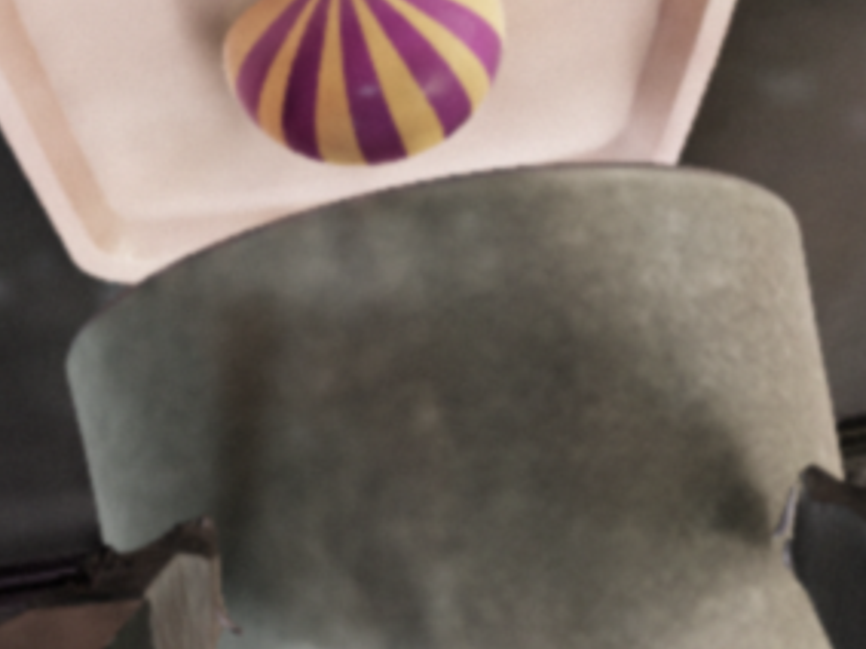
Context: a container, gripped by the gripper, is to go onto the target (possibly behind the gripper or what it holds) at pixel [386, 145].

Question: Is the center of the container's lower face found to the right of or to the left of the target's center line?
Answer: Right
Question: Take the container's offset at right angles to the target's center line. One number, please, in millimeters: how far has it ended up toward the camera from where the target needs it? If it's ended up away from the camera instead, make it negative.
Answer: +9 mm
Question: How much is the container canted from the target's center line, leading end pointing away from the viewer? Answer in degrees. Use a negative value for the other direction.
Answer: -9
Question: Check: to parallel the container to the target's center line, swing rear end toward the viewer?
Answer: Yes
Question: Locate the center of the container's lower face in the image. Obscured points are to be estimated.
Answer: (439, 312)
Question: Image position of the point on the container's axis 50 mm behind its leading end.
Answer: (496, 604)
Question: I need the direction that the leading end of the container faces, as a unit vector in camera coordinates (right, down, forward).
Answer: [-0.18, -0.96, 0.21]
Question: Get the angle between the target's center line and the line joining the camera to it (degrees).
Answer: 57°
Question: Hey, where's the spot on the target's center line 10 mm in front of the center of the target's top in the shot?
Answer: (395, 189)
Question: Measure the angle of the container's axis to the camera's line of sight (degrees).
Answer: 74°
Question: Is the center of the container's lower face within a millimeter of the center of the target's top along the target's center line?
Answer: No
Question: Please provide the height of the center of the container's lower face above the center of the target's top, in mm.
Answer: 41 mm
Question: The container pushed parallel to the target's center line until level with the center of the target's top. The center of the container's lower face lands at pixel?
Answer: (398, 116)
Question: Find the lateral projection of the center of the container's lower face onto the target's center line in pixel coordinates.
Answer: (425, 337)
